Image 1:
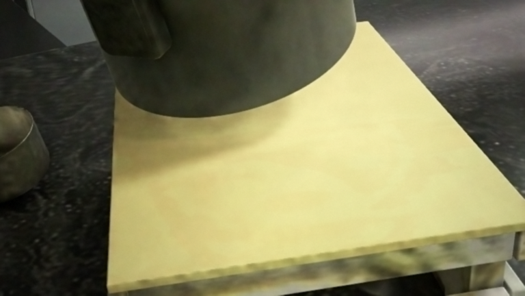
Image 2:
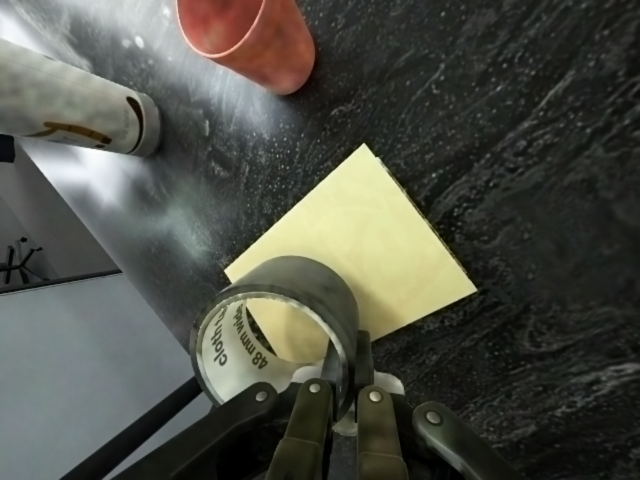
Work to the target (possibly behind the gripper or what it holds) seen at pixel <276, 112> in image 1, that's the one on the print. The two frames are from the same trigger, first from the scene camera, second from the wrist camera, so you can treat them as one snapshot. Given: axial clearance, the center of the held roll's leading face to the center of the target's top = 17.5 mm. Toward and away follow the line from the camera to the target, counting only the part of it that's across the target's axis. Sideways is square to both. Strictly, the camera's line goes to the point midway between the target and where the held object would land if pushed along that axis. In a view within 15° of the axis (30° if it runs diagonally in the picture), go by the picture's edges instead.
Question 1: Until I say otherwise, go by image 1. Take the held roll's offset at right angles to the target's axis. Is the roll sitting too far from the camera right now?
Yes
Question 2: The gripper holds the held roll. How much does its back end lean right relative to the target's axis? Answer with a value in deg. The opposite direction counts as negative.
-9
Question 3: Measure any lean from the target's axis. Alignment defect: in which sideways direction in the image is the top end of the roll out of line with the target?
Left
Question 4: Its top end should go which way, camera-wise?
Away from the camera.
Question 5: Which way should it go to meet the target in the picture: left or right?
Right
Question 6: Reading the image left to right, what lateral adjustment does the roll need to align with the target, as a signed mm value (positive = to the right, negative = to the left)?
+13 mm
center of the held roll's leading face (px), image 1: [232, 41]
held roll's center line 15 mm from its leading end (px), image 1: [222, 4]
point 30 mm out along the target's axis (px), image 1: [270, 28]
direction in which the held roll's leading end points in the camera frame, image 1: [0.22, 0.76, 0.62]
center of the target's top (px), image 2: [323, 278]
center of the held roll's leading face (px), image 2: [295, 316]
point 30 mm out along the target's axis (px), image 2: [304, 293]
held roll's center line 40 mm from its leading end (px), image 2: [274, 355]
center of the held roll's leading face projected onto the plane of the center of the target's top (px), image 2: [306, 306]
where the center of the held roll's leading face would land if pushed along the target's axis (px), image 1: [237, 86]
